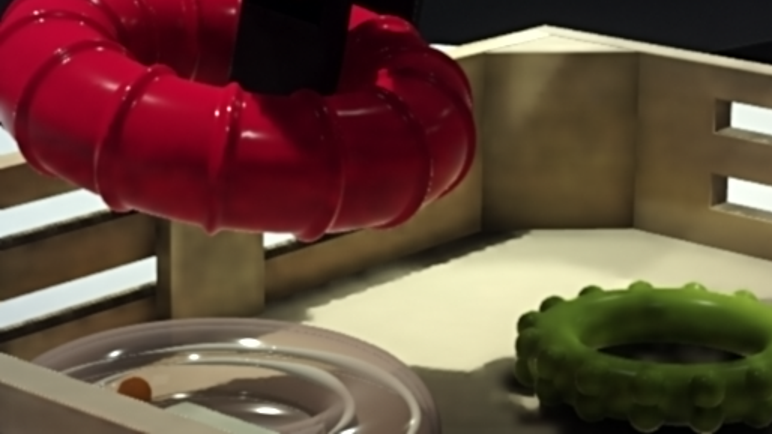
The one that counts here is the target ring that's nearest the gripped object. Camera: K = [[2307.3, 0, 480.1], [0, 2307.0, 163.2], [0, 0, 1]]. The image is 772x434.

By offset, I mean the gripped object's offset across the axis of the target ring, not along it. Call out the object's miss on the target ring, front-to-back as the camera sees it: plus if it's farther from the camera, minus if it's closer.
+26 mm
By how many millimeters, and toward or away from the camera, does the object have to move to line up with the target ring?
26 mm toward the camera.
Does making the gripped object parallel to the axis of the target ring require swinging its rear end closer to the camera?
no
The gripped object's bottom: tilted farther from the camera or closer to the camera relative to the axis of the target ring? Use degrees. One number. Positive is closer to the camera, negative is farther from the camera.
-7
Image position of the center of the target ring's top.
[212, 375]
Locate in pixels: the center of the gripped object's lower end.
[223, 159]
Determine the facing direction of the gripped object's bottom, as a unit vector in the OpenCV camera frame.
[-0.19, 0.92, 0.35]
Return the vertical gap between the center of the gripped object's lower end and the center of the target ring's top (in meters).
0.035 m
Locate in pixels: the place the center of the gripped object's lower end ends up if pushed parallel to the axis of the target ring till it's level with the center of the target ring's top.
[224, 329]
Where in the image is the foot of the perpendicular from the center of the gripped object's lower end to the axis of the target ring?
[210, 196]
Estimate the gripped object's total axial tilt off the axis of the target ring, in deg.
12°
